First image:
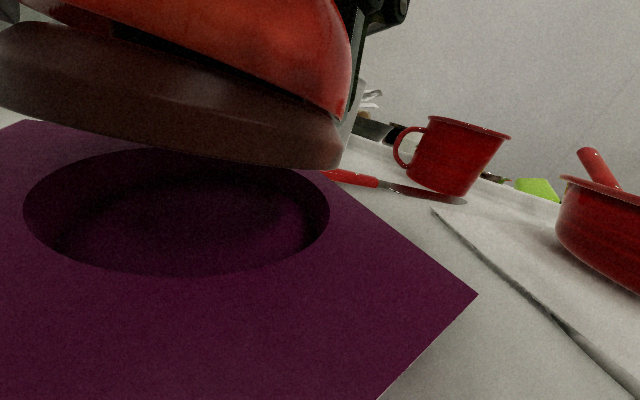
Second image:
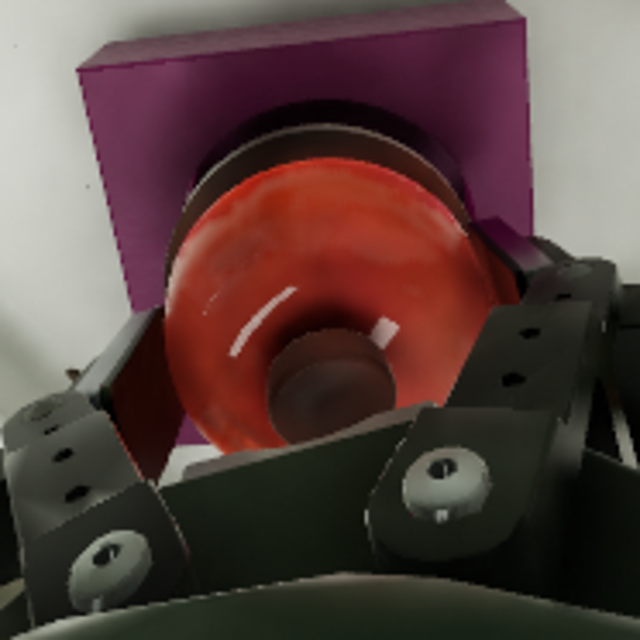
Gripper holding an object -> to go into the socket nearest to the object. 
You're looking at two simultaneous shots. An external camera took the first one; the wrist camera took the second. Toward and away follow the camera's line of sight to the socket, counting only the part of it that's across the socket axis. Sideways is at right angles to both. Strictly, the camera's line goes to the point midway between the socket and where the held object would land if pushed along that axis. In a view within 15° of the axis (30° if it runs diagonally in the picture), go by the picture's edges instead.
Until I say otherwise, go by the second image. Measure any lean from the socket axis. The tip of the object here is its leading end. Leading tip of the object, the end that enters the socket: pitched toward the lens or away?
Away
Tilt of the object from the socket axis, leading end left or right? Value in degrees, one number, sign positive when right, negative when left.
-3
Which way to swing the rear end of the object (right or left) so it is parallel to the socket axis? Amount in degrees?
3 degrees left
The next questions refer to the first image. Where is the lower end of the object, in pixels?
x=221, y=136
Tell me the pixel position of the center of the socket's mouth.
x=222, y=184
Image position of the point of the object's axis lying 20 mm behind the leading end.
x=229, y=60
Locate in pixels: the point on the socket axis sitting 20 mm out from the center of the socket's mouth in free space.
x=226, y=122
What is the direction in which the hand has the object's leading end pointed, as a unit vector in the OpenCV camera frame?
[-0.24, 0.93, 0.28]
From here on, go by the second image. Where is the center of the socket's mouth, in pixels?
x=327, y=237
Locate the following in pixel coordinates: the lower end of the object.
x=323, y=274
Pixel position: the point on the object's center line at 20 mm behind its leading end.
x=327, y=318
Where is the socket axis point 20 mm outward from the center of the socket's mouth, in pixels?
x=327, y=284
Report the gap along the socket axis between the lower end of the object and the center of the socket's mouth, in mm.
15.9
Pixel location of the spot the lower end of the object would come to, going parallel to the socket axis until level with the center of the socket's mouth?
x=323, y=237
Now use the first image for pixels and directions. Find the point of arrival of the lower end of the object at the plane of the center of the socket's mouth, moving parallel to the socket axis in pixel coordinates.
x=219, y=184
